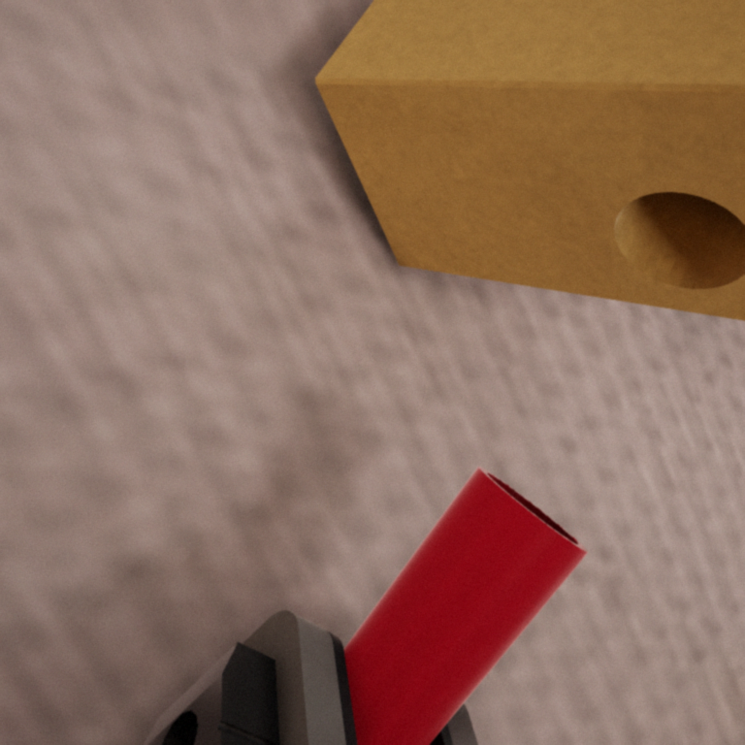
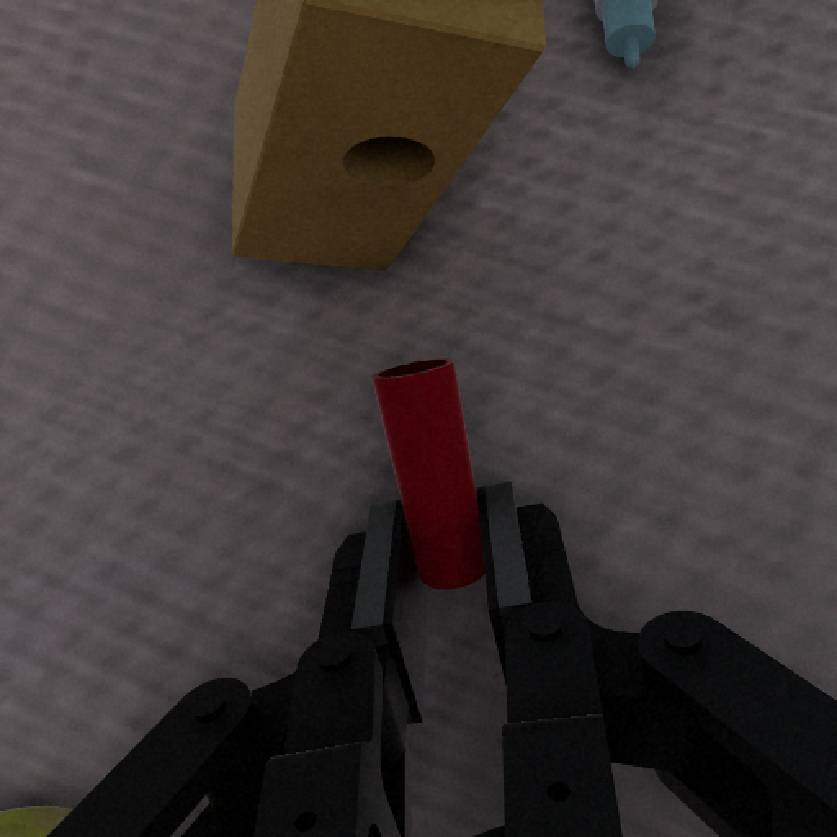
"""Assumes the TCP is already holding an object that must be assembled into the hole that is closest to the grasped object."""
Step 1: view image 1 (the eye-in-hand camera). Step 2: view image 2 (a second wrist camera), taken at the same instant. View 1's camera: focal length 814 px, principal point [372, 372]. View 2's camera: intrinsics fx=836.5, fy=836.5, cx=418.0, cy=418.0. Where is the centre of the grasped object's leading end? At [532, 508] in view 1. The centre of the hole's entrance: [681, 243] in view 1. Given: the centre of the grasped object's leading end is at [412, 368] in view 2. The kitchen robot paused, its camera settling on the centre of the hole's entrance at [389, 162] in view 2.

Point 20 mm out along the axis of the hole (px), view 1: [627, 372]
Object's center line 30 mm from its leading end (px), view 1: [369, 716]
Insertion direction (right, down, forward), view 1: [0.46, -0.79, 0.41]
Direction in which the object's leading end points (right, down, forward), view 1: [0.60, -0.80, -0.05]
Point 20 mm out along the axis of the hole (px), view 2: [392, 264]
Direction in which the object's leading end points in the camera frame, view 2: [-0.20, -0.96, -0.21]
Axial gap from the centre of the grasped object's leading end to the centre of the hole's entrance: 37.0 mm
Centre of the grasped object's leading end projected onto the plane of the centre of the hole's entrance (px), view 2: [405, 181]
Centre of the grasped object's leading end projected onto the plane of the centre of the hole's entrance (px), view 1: [639, 264]
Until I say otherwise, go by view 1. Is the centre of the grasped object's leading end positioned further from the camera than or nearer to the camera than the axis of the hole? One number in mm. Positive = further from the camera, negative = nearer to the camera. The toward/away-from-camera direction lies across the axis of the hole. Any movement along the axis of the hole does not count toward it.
6.4
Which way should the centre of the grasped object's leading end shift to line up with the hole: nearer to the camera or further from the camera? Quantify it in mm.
Nearer, 6.4 mm
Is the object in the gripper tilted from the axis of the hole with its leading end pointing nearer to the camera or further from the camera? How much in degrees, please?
Nearer, 24°
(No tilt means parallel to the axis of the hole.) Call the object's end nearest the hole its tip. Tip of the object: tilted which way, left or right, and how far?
14° to the right
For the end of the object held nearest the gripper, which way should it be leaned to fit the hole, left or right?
right
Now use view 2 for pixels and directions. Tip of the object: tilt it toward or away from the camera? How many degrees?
Away, 26°
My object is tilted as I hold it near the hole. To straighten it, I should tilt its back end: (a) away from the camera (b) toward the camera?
b
